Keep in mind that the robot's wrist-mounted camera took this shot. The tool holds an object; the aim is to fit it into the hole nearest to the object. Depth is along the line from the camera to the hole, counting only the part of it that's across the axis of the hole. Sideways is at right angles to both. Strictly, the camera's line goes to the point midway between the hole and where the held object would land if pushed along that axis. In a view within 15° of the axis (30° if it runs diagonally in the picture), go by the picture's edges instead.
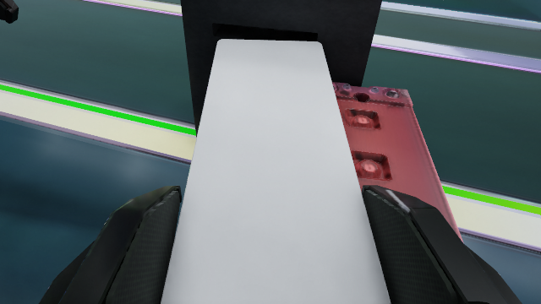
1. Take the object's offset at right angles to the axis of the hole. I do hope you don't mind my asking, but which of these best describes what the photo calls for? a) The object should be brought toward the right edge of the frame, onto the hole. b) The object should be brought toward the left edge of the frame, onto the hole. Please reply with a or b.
b
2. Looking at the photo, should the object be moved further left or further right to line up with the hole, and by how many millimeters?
Further left, 4.6 mm
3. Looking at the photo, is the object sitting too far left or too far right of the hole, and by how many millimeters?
Too far right, 4.6 mm
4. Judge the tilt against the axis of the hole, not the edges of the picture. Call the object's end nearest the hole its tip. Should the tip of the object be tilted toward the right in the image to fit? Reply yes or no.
yes
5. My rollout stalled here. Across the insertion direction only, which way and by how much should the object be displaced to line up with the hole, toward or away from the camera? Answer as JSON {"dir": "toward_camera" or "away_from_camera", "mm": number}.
{"dir": "toward_camera", "mm": 1.0}
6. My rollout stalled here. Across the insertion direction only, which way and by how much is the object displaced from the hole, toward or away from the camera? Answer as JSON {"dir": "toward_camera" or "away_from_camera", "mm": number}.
{"dir": "away_from_camera", "mm": 1.0}
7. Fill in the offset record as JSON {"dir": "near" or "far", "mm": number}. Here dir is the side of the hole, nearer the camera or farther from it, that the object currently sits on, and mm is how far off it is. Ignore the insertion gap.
{"dir": "far", "mm": 1.0}
